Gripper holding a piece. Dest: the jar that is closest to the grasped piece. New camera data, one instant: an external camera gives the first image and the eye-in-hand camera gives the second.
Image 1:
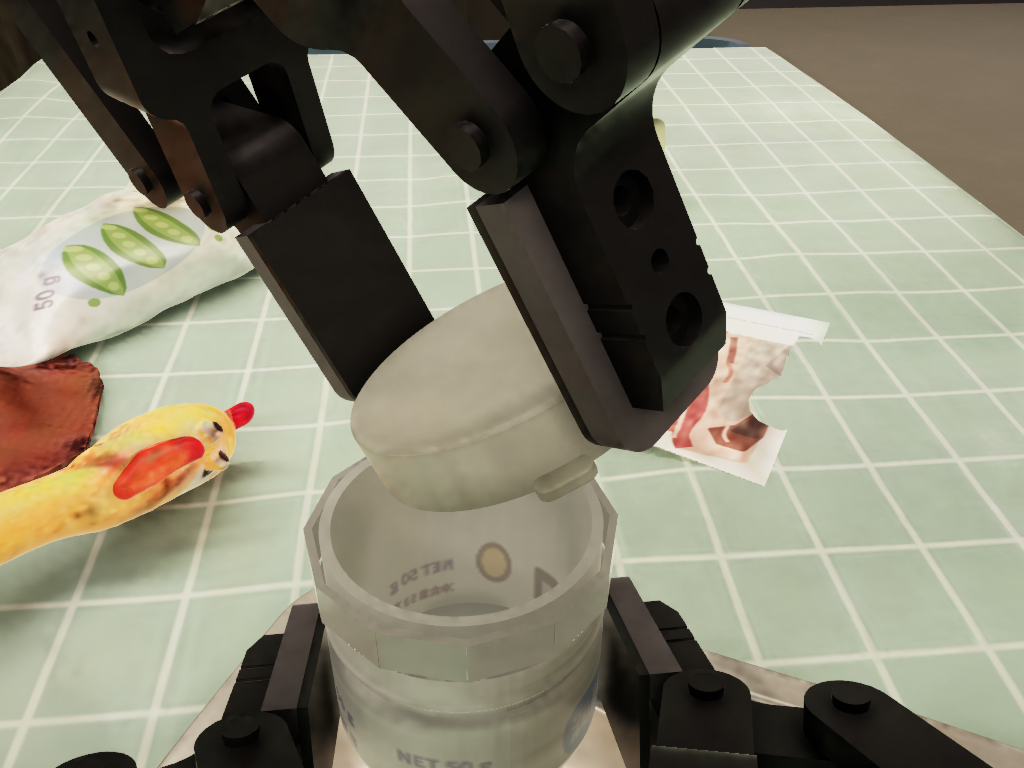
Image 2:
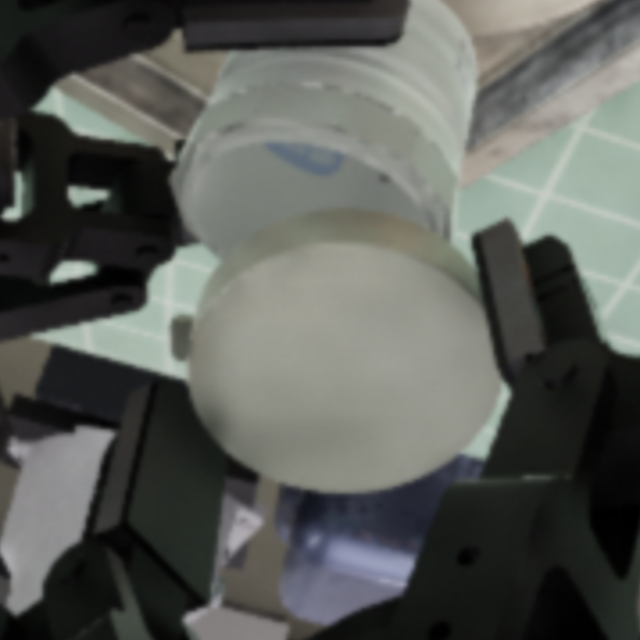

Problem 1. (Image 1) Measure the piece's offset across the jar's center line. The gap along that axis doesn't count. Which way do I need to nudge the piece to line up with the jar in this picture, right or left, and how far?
Left, 10.8 mm

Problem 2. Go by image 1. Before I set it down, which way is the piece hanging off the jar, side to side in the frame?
Right

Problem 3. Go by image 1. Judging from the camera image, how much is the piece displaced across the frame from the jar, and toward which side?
10.8 mm toward the right

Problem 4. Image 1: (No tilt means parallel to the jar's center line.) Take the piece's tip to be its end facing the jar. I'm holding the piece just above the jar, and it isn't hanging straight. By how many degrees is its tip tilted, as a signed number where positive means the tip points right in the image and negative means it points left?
25°

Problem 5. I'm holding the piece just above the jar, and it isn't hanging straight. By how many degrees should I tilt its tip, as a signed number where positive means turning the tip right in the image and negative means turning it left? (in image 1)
-25°

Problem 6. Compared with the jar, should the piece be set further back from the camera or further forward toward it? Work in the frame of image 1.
Further forward

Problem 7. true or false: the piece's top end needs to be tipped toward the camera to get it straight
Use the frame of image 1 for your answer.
true

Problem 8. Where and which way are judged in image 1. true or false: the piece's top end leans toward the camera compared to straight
false

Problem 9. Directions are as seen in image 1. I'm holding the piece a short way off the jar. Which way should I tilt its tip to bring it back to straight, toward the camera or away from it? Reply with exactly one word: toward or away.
away
